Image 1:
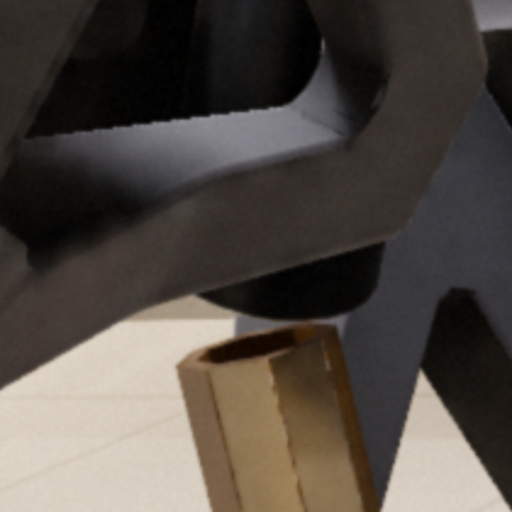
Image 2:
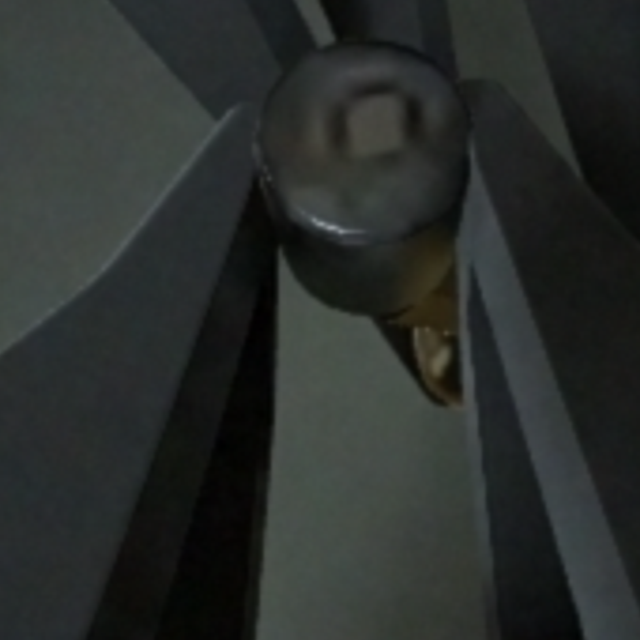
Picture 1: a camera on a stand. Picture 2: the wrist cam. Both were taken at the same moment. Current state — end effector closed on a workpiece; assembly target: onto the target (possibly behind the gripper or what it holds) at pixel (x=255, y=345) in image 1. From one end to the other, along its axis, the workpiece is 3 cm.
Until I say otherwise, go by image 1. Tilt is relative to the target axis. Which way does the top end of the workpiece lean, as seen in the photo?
Right
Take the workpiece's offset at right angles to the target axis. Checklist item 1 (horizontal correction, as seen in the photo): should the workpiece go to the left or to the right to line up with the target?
Left
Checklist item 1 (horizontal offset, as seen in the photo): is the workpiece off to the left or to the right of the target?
Right
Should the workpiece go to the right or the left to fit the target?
It should go to the left.
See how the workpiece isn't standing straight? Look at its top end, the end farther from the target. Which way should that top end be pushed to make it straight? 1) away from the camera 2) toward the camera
1
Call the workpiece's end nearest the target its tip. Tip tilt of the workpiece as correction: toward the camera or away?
As correction, the tip should be tilted 18.4° toward the camera.
